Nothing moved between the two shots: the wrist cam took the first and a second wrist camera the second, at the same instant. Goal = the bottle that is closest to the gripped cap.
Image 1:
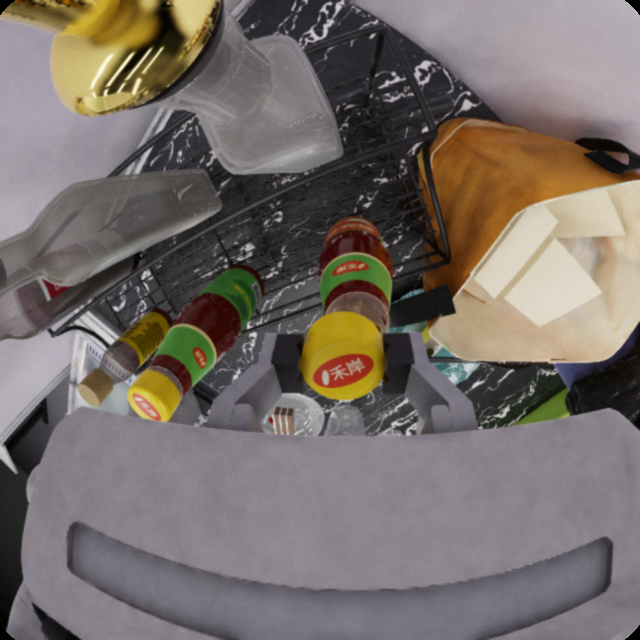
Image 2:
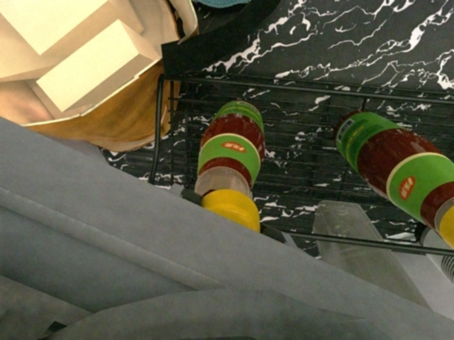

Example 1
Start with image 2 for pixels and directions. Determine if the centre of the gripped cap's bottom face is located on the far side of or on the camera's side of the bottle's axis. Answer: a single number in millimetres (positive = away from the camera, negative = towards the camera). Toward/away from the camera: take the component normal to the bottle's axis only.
+1.9
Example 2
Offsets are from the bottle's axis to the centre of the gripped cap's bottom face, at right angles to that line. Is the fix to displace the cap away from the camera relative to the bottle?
No
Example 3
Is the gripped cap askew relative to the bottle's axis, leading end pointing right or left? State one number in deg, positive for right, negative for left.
0
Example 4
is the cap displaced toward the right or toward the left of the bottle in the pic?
toward the right
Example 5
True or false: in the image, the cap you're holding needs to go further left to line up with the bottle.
True
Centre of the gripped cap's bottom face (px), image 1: [343, 345]
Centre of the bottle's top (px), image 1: [357, 343]
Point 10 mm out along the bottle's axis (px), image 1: [357, 356]
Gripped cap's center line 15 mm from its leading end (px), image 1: [342, 368]
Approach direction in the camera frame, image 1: [0.09, -0.46, 0.88]
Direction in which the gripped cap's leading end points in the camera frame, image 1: [0.08, -0.47, 0.88]
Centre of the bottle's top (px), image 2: [217, 209]
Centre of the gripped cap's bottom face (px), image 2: [227, 217]
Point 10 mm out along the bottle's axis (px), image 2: [215, 220]
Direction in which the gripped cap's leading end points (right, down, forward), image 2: [0.10, -0.37, 0.93]
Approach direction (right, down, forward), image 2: [0.09, -0.38, 0.92]
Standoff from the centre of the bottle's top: 2.7 mm
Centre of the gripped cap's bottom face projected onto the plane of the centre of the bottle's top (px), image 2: [227, 214]
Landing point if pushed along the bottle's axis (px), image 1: [343, 342]
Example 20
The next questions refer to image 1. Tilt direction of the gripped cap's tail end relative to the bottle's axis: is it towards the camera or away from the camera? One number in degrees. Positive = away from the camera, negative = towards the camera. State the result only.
+1
